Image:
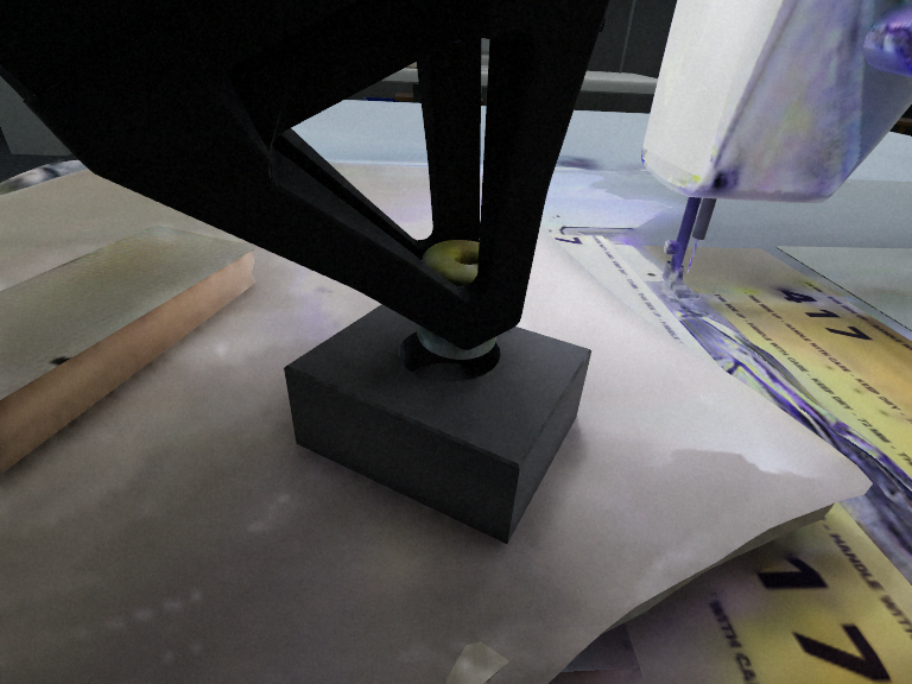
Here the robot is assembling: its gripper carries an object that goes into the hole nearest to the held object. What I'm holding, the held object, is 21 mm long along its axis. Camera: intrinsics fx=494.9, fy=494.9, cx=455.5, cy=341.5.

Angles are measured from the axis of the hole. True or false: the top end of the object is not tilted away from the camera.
True
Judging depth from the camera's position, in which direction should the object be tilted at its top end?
Away from the camera's position
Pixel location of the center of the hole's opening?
[449, 351]
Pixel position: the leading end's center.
[456, 334]
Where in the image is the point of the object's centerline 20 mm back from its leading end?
[468, 261]
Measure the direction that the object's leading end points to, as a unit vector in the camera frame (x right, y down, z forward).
[-0.13, 0.79, 0.59]
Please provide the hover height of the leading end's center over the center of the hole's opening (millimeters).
5.5 mm
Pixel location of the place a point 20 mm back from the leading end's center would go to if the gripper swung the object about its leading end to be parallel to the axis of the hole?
[461, 258]
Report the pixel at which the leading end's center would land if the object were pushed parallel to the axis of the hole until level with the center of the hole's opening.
[455, 352]
